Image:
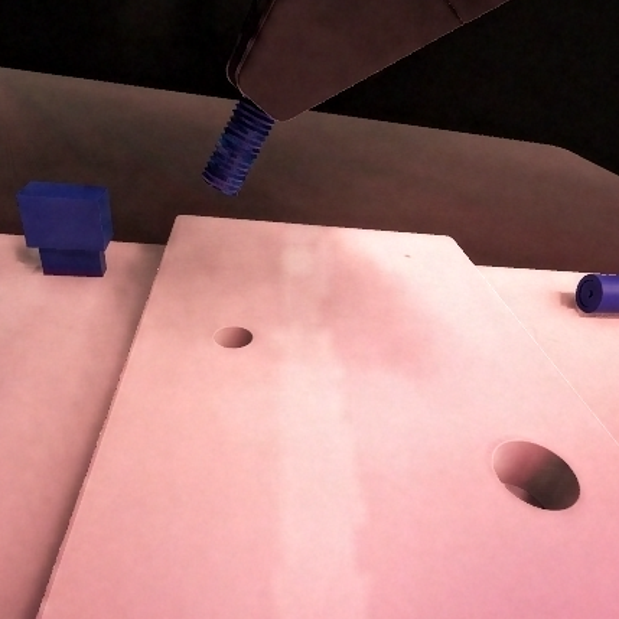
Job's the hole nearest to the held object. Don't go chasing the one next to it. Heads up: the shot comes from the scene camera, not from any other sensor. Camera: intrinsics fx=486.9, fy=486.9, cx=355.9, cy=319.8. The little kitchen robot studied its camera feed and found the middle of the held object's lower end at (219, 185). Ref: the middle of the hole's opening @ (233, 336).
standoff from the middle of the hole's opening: 35.1 mm
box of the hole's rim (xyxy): [213, 326, 252, 347]
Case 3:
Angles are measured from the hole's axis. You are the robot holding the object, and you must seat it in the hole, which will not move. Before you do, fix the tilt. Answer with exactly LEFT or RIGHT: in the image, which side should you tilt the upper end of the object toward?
LEFT
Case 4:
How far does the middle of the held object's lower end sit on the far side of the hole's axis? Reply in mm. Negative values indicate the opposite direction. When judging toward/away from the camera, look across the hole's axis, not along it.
+5.4
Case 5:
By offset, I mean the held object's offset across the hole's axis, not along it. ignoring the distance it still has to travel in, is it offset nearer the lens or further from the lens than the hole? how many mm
further from the lens, 5.4 mm
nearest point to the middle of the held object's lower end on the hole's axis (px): (236, 195)
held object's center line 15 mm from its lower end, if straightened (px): (219, 109)
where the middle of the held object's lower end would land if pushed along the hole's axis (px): (218, 323)
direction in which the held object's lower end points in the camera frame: [-0.52, 0.78, 0.35]
